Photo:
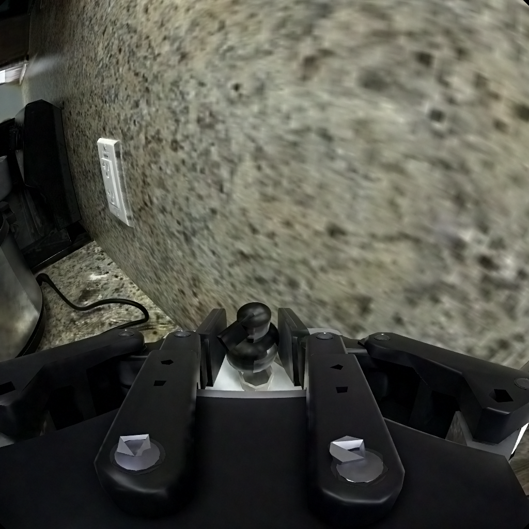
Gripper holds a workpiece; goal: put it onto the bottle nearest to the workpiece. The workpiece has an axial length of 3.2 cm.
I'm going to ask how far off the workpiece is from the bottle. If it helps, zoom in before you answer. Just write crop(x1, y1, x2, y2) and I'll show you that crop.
crop(190, 270, 320, 400)
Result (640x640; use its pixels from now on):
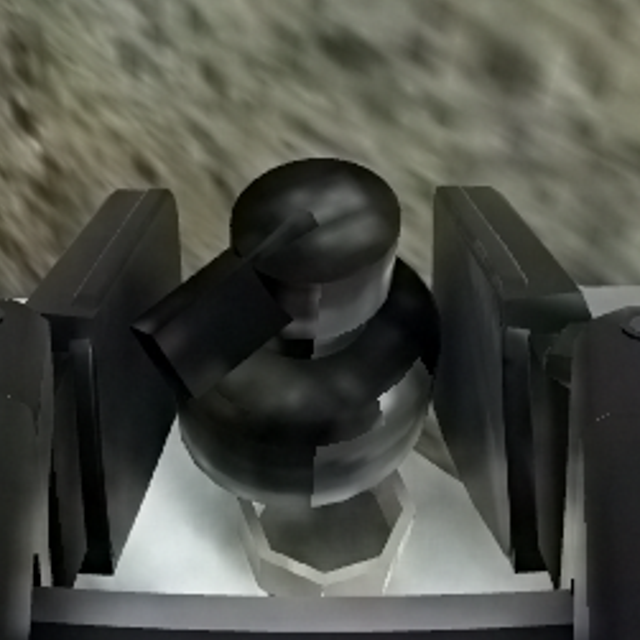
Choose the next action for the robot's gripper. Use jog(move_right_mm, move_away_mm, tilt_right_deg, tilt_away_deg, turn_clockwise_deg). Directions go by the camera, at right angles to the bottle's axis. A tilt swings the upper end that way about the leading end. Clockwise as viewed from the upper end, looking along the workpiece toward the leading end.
jog(3.8, -1.6, 1, 0, 0)
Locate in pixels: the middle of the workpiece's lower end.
(303, 404)
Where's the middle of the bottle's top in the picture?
(327, 505)
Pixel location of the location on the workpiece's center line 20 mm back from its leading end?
(310, 289)
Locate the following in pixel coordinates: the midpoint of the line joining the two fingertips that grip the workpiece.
(306, 308)
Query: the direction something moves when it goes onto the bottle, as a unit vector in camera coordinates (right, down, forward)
[-0.09, 0.77, 0.63]
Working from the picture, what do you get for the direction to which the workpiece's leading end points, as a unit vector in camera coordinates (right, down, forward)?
[-0.07, 0.77, 0.64]
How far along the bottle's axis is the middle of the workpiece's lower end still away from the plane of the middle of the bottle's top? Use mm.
19.1 mm
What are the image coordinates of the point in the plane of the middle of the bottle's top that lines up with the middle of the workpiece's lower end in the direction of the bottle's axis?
(294, 488)
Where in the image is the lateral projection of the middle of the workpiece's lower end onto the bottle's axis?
(339, 422)
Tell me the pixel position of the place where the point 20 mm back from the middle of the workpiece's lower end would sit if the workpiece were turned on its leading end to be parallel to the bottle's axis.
(314, 289)
